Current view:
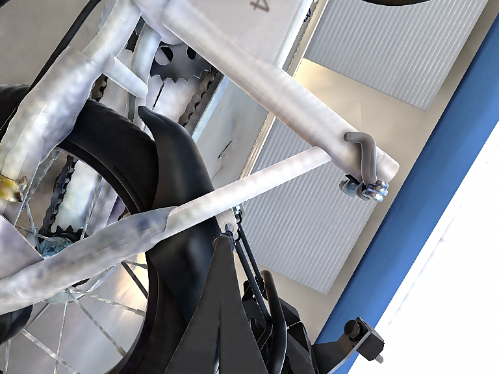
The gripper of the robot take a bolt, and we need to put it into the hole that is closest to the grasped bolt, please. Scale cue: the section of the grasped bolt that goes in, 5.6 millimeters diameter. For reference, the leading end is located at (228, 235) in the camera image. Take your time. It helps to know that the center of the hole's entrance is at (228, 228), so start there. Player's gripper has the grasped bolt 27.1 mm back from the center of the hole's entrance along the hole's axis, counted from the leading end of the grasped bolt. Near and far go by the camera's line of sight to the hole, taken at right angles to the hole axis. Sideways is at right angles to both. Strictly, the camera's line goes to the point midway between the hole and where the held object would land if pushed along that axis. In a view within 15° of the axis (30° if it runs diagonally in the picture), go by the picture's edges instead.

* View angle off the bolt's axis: 16°
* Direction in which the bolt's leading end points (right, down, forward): [0.04, -0.05, 1.00]
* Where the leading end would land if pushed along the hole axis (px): (233, 224)
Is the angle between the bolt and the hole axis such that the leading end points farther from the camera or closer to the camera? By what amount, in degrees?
Hard to tell from this view: probably between 22° closer and 25° farther. I'd look again from closer, or from another side.
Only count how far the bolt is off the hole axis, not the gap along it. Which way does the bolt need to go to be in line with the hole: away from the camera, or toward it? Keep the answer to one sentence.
It needs to go away from the camera.
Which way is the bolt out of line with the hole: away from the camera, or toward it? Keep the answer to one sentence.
It is out of line toward the camera.
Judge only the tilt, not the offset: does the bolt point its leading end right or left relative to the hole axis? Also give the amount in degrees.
Can't tell exactly from this view: somewhere between 39° left and 7° right. A closer look or another angle would help.
